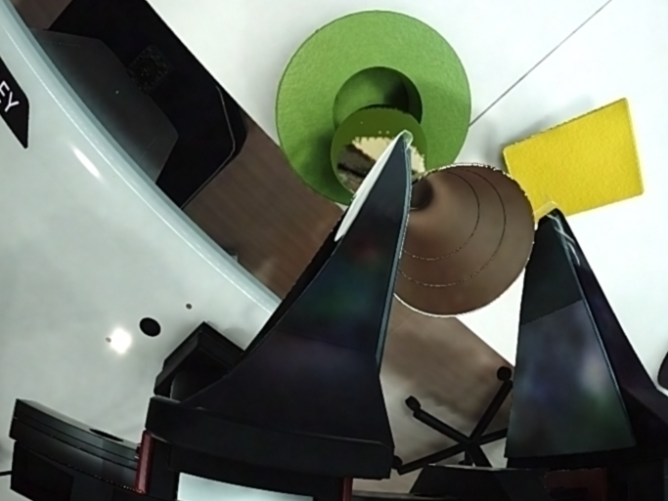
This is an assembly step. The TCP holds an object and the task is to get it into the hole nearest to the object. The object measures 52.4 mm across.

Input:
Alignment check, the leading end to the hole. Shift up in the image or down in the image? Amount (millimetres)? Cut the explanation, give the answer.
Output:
Up, 17.6 mm
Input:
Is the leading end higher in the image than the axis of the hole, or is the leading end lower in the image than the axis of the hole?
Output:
Lower
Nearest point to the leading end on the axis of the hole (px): (389, 119)
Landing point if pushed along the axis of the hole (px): (370, 143)
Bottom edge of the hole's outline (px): (380, 157)
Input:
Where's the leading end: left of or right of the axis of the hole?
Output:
Left
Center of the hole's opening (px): (378, 112)
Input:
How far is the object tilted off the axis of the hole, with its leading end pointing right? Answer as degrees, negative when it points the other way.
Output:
3
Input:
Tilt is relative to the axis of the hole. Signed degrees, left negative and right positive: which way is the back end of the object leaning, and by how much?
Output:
-3°
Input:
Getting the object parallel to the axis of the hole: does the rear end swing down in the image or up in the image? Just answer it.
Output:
Down
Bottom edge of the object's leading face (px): (382, 199)
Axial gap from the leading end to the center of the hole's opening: 25.2 mm
